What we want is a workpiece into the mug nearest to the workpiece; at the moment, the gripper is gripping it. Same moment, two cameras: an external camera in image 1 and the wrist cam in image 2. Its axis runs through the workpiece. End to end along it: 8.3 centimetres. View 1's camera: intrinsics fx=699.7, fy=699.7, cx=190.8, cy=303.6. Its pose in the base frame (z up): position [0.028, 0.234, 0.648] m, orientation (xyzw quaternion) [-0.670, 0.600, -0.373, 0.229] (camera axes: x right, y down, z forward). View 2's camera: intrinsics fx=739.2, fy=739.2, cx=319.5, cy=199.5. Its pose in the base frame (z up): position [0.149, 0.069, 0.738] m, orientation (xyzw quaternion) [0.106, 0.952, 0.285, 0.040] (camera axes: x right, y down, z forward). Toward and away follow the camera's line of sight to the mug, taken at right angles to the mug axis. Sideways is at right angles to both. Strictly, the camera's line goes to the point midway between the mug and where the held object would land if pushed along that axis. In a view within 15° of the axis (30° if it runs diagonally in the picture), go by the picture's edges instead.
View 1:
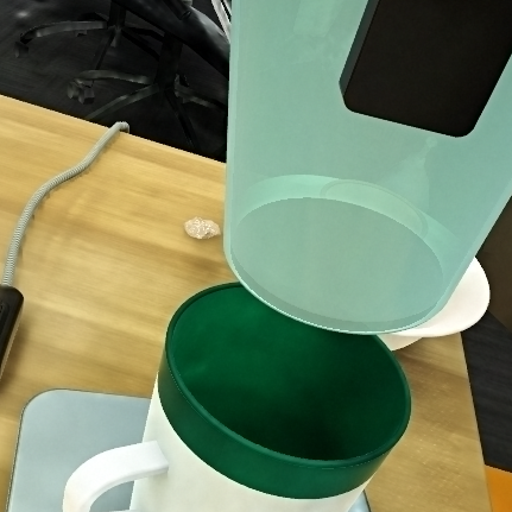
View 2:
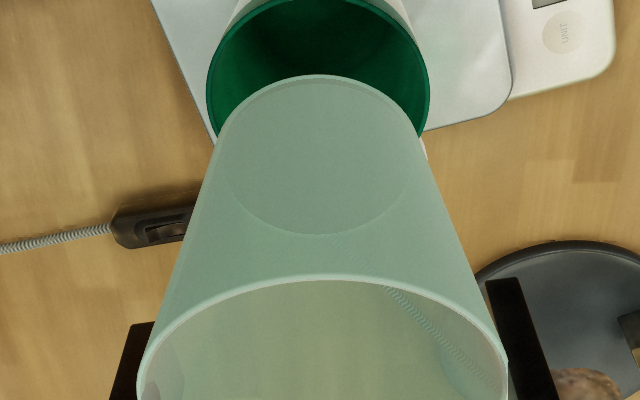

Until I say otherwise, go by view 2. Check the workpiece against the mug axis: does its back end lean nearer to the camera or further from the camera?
Further

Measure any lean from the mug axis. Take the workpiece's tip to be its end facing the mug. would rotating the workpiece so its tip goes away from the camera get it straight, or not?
yes

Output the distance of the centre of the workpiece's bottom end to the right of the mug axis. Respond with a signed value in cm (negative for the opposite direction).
0.1

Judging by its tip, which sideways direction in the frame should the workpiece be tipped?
Right

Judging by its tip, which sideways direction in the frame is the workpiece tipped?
Left

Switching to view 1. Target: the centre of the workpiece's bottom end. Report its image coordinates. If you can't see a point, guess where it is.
(335, 261)

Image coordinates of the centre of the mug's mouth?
(290, 361)

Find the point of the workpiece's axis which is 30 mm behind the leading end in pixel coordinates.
(364, 157)

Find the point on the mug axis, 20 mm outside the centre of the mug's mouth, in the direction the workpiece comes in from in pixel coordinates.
(312, 309)

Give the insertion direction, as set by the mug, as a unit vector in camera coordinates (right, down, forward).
[-0.23, 0.75, 0.62]

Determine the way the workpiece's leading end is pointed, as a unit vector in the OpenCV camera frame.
[-0.10, 0.77, 0.63]

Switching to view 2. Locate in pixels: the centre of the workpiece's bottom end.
(317, 159)

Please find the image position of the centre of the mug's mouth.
(317, 103)

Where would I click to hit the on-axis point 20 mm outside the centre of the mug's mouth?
(316, 131)

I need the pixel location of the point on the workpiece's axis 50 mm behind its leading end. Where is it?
(320, 287)

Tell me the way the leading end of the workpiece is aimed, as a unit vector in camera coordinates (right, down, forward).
[-0.02, -0.65, 0.76]

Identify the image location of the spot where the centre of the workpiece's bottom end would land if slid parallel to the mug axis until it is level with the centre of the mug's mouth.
(319, 102)

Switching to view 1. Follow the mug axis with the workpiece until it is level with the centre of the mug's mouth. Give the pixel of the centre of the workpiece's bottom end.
(290, 362)

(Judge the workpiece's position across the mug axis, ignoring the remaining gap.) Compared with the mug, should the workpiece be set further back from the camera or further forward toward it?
Further back
